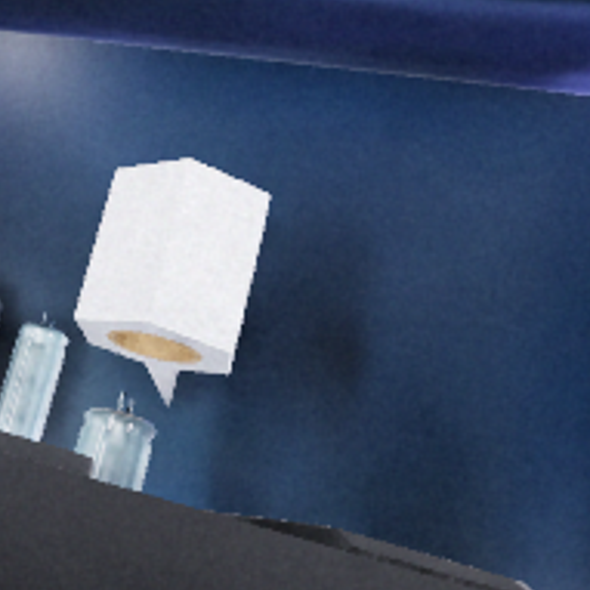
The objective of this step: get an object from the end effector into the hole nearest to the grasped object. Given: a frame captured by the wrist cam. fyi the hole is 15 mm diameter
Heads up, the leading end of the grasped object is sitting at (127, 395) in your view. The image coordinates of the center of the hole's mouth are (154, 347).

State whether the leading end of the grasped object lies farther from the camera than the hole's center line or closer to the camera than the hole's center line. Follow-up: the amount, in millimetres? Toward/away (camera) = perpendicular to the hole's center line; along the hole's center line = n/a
Can't tell exactly from this view: probably between 3.0 mm closer and 7.0 mm farther. I'd look again from closer, or from another side.
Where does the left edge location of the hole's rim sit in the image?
(114, 337)
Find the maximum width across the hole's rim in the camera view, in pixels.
81
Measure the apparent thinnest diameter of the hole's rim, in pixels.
19
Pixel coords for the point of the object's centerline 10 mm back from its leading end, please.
(114, 446)
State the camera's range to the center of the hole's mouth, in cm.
13.5 cm
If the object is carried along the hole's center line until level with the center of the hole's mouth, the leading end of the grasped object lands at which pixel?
(140, 348)
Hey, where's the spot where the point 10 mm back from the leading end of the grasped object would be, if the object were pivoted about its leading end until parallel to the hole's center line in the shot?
(114, 446)
